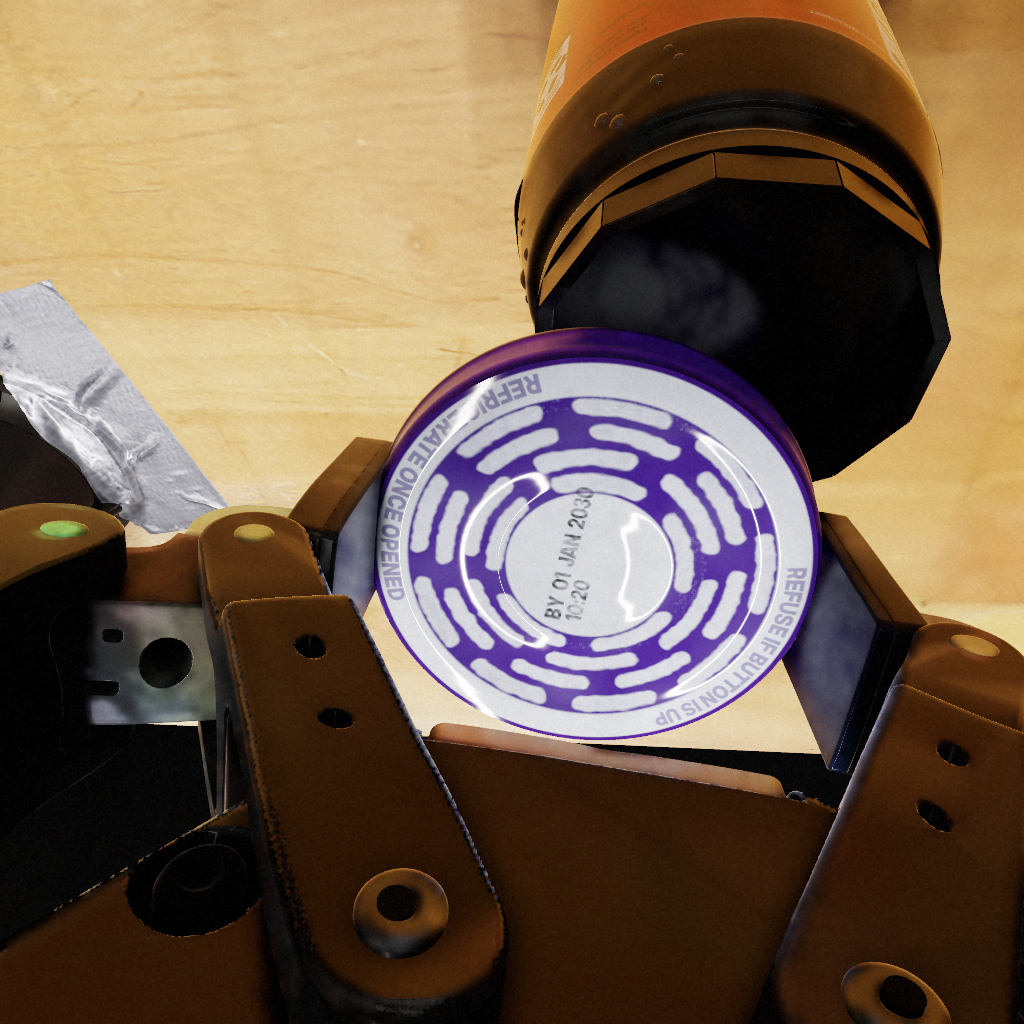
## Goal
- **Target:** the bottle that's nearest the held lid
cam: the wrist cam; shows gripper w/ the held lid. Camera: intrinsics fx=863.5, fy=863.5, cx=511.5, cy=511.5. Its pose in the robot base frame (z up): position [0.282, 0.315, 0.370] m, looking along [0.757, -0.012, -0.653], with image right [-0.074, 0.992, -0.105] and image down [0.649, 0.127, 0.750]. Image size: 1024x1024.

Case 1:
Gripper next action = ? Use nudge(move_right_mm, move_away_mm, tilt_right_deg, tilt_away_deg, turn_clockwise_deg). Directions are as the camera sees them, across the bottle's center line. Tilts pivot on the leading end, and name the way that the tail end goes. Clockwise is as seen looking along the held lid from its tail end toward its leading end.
nudge(21.3, -17.6, -2, 21, 0)
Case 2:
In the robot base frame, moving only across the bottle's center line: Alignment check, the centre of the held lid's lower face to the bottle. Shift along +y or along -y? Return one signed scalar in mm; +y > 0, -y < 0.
17.2
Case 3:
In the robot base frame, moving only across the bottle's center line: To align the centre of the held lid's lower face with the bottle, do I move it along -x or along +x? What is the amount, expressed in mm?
21.6 mm -x
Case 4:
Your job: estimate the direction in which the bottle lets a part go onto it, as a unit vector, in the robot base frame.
[0.00, 0.00, -1.00]
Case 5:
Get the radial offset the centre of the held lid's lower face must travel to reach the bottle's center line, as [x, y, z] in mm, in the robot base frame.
[-21.6, 17.2, 0.0]
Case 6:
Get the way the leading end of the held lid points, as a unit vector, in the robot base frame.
[0.36, 0.04, -0.93]
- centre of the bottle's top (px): (731,366)
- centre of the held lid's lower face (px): (590,540)
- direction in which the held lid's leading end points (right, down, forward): [0.11, -0.46, 0.88]
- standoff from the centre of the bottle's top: 18.8 mm
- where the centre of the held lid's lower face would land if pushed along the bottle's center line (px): (595,453)
